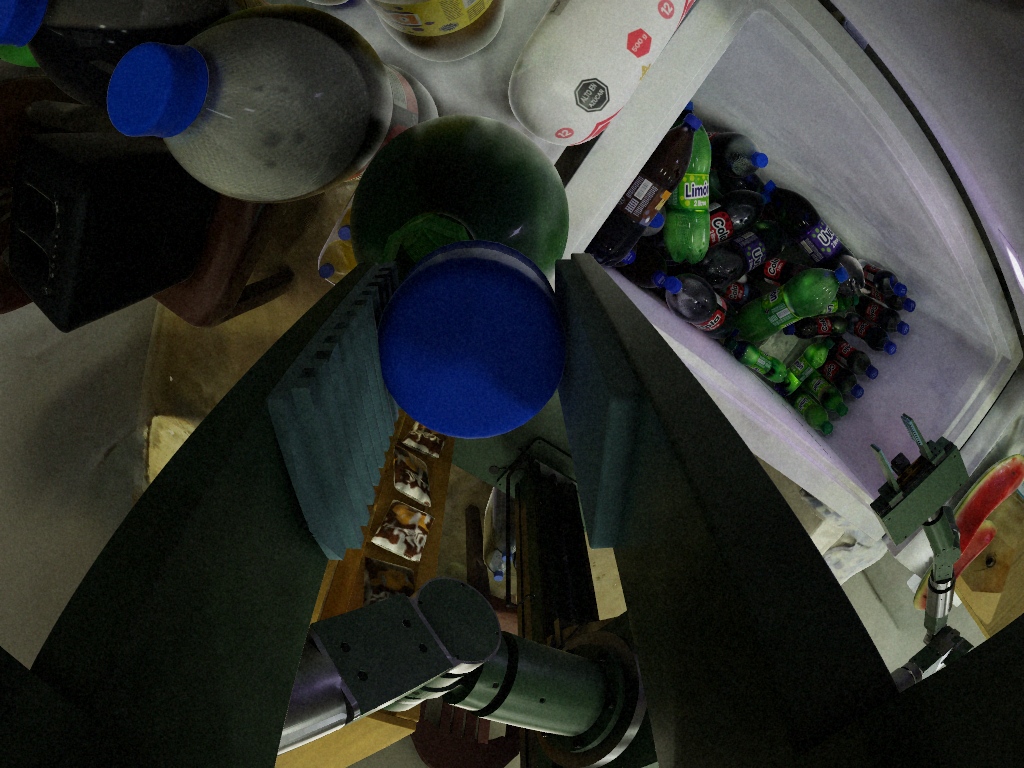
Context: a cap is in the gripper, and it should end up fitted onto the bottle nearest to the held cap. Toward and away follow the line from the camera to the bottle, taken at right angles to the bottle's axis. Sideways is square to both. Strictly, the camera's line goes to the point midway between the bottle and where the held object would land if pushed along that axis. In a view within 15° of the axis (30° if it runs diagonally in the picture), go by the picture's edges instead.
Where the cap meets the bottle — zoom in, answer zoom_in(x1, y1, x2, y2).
zoom_in(190, 90, 580, 480)
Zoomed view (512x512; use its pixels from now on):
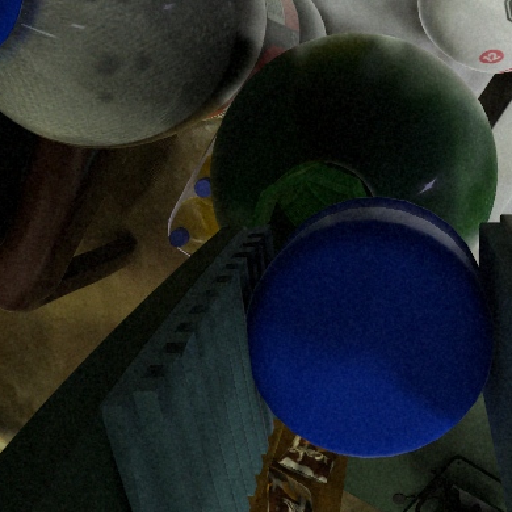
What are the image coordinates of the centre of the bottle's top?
(307, 236)
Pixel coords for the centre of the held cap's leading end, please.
(374, 307)
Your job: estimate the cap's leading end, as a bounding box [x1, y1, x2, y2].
[267, 197, 485, 407]
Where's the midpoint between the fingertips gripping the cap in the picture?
(375, 300)
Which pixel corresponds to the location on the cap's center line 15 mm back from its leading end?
(368, 341)
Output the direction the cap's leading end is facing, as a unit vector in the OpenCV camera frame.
[-0.03, -0.39, 0.92]
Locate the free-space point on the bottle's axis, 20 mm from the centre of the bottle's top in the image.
(287, 264)
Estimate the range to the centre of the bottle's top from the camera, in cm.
12.0 cm
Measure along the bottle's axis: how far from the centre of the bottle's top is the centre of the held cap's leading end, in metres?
0.0344 m
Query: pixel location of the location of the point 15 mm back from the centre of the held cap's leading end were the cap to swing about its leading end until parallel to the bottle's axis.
(366, 350)
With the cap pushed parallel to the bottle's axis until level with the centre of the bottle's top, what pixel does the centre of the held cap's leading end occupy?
(386, 247)
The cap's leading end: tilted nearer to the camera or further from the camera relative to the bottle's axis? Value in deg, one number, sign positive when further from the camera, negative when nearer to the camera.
5
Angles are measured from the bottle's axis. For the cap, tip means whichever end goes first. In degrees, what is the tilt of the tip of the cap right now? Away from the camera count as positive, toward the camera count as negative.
+5°
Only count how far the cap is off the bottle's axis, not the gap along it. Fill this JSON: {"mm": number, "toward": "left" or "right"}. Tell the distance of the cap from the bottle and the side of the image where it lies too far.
{"mm": 14.9, "toward": "right"}
